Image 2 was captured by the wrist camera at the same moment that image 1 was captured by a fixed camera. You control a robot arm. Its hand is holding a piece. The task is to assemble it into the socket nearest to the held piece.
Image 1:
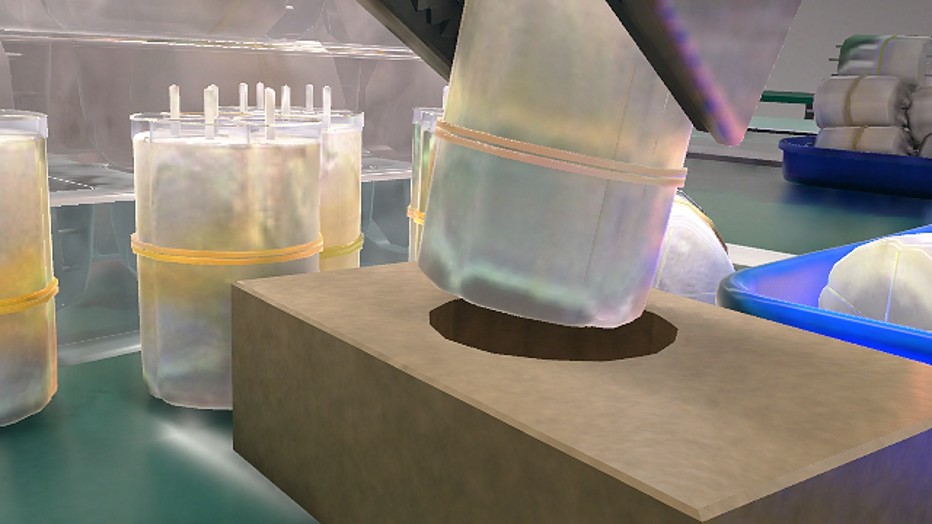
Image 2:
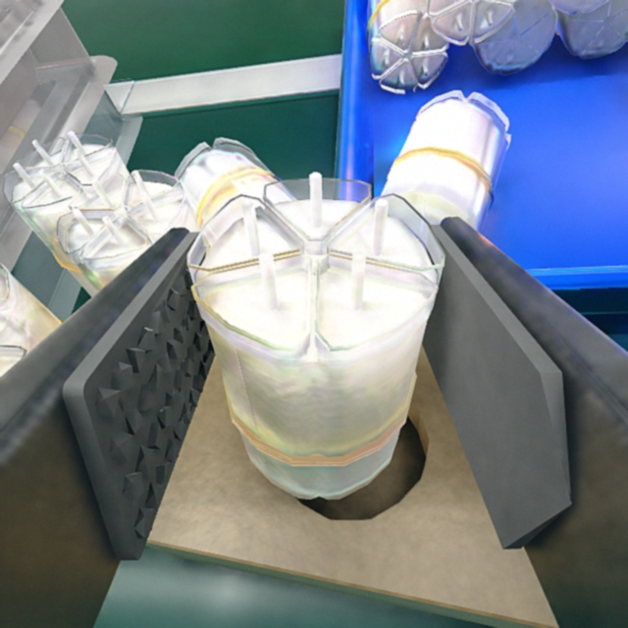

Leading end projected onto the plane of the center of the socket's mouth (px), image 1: (527, 312)
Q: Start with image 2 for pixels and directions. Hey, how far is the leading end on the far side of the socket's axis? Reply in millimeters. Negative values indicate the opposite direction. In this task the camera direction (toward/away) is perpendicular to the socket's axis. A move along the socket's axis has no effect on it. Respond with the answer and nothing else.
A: 3.8
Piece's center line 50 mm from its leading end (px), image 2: (316, 288)
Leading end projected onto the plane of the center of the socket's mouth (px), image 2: (322, 430)
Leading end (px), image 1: (528, 292)
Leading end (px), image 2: (320, 425)
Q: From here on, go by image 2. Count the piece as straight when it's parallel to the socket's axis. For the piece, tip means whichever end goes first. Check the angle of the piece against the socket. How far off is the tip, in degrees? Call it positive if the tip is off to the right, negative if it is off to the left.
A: -8°
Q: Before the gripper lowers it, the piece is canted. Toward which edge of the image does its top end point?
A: Right
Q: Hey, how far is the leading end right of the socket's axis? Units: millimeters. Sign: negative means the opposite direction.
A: -5.8
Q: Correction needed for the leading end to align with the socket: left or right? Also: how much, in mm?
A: Right, 5.8 mm
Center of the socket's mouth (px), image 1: (551, 322)
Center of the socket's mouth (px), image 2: (348, 437)
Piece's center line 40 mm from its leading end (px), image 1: (582, 47)
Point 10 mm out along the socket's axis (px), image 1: (555, 261)
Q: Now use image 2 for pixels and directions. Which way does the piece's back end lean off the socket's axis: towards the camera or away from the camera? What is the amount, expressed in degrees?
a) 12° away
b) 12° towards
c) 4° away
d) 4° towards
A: c
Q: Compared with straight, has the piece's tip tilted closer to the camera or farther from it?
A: Closer to the camera.
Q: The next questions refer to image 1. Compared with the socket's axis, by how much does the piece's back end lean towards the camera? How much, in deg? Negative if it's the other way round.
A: -1
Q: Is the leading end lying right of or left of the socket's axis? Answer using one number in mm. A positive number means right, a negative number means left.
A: -4.0
